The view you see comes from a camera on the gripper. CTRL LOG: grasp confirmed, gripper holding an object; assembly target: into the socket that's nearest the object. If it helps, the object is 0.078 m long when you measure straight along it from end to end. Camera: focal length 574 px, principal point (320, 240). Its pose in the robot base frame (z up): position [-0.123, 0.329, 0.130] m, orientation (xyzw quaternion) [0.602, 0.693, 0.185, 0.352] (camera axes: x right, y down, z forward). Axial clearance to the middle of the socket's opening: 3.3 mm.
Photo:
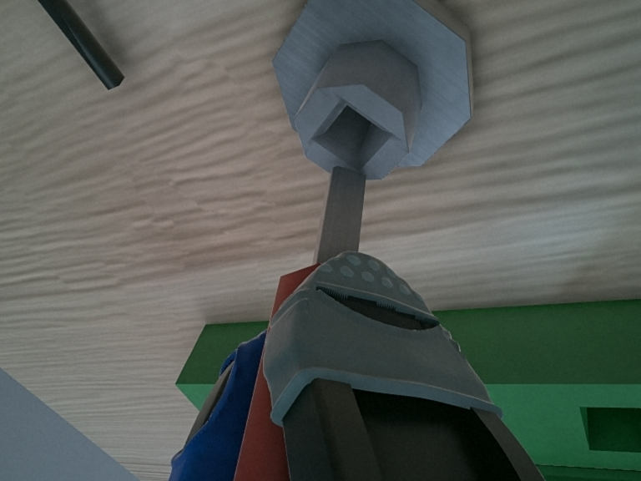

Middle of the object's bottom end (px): (346, 178)
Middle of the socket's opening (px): (350, 136)
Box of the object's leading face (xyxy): [326, 162, 365, 193]
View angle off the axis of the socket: 36°
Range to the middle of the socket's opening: 12.5 cm
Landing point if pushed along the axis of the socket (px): (349, 169)
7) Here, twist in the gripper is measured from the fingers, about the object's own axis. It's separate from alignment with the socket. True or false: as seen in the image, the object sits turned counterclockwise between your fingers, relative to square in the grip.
True
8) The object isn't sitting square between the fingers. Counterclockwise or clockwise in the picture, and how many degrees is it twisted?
Counterclockwise, 19°
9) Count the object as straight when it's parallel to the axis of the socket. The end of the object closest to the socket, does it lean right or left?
It leans left.
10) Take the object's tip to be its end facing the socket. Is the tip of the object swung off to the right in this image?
No.
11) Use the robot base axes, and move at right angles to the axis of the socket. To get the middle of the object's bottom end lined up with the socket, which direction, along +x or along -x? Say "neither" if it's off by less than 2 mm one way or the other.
-x
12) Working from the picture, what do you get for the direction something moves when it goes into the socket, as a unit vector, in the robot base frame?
[0.00, 0.00, -1.00]
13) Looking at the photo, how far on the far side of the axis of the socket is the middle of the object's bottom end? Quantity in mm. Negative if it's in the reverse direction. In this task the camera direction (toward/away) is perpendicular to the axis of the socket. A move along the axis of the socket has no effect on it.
9
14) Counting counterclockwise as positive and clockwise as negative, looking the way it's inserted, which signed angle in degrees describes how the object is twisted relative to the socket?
19°
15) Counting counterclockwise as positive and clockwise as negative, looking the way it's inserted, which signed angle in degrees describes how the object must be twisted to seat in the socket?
-19°
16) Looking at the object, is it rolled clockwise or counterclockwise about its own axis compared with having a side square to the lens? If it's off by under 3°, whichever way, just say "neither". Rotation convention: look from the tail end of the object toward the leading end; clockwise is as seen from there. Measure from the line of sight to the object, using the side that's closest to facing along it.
Clockwise
